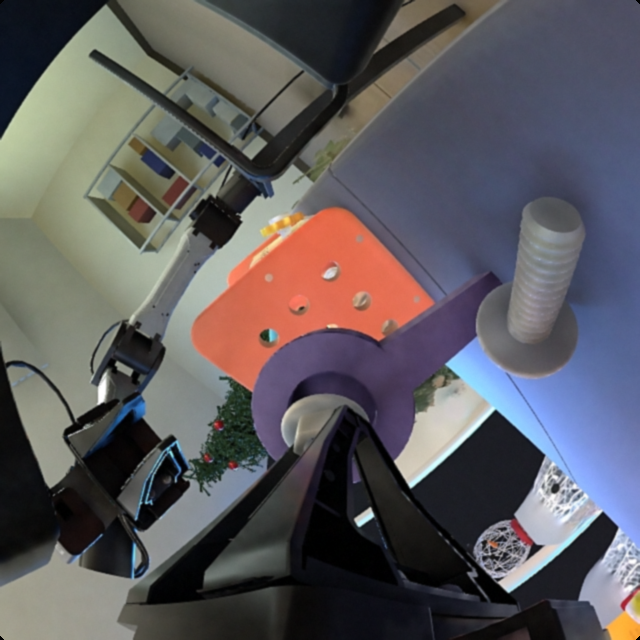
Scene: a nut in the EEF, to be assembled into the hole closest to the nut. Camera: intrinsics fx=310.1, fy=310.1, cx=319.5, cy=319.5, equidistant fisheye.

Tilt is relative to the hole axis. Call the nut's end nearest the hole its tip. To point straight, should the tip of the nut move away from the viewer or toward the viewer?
away

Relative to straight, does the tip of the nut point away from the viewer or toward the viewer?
toward

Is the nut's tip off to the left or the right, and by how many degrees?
The left, 10°

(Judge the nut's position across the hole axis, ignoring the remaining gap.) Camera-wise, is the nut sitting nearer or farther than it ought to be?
farther

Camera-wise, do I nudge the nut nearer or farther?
nearer

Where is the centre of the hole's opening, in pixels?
(331, 415)

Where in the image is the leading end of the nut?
(325, 427)

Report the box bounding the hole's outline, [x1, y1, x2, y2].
[286, 371, 376, 454]

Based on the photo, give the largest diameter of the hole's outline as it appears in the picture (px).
90 px

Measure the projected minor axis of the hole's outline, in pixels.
83 px

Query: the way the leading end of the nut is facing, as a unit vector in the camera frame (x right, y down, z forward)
[0.03, -0.37, 0.93]

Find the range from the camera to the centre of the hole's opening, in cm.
12.7 cm

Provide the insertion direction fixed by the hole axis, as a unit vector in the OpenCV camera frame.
[0.13, -0.04, 0.99]

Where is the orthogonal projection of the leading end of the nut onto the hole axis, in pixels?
(328, 423)

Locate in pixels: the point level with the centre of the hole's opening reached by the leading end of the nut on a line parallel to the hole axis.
(328, 419)
